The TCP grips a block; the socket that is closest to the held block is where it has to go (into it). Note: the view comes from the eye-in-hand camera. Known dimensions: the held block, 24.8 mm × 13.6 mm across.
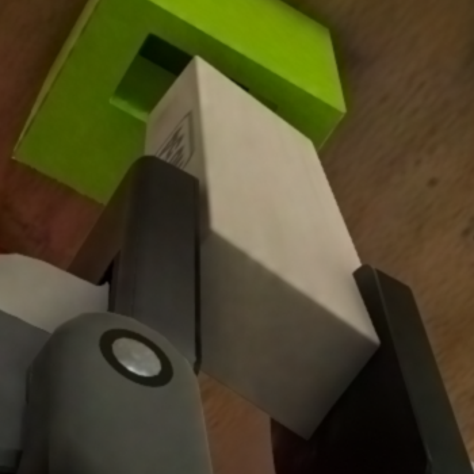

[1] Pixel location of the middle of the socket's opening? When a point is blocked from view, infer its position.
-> [193, 104]
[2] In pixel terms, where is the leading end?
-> [230, 129]
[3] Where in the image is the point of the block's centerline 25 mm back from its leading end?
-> [238, 180]
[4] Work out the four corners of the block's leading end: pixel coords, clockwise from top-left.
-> [195, 53], [312, 141], [262, 201], [146, 118]
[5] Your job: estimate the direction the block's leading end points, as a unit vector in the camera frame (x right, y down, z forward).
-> [-0.07, -0.37, 0.93]
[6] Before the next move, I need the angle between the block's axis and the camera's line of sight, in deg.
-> 17
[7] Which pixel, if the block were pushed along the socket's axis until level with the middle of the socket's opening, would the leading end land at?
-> [231, 100]
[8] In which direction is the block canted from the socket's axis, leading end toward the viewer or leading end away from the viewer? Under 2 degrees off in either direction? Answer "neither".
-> away
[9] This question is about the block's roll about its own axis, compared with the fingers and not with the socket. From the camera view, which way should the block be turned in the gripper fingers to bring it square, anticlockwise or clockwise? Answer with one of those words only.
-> anticlockwise
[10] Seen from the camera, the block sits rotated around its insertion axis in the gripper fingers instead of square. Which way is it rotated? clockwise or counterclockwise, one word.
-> clockwise
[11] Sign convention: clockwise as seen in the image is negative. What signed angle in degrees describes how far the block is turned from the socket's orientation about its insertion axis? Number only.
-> -7
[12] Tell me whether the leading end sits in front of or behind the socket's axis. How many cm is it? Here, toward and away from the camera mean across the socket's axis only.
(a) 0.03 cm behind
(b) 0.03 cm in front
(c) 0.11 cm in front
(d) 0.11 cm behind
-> c
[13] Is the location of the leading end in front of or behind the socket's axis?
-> in front
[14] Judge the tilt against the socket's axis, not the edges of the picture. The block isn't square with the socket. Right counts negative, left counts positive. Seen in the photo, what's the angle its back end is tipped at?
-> -3°
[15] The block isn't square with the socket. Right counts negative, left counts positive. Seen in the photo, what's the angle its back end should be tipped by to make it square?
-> 3°
